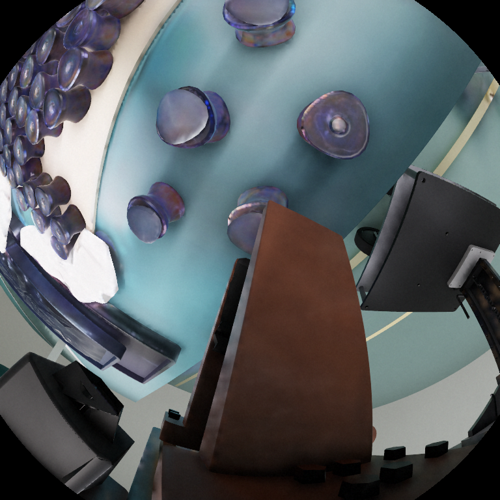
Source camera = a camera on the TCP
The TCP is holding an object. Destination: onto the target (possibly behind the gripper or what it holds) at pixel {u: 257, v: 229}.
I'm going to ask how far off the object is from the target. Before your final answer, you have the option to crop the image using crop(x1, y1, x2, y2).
crop(210, 170, 340, 300)
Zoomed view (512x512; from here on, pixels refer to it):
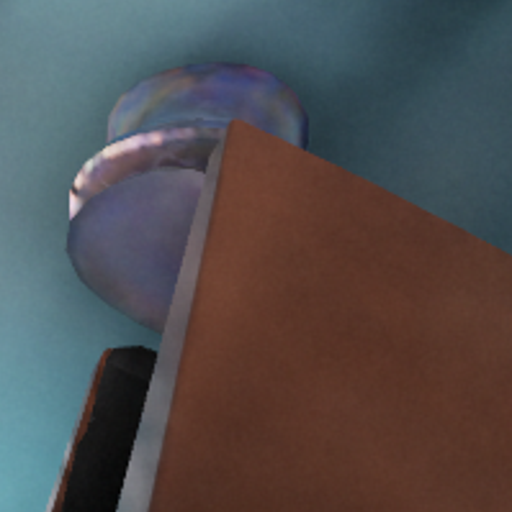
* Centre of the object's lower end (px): (178, 256)
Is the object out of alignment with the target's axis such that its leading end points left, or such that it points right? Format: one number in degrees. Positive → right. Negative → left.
4
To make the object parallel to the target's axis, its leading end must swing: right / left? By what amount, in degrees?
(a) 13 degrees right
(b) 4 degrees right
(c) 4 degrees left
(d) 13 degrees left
c
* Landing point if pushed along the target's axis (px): (186, 227)
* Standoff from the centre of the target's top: 5.4 mm
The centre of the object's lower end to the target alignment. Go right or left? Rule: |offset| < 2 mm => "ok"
ok
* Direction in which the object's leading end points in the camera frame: [0.26, -0.66, 0.71]
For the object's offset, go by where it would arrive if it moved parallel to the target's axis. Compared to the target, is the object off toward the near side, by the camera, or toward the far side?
Toward the near side, 0.7 mm.
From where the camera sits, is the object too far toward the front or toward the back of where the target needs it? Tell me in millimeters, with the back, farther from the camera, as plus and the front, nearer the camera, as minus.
-0.7 mm
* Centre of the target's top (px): (187, 233)
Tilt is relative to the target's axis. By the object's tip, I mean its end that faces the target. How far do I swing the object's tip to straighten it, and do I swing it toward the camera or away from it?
8°, away from the camera
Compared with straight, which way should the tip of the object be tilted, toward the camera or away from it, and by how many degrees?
Away from the camera, 8°
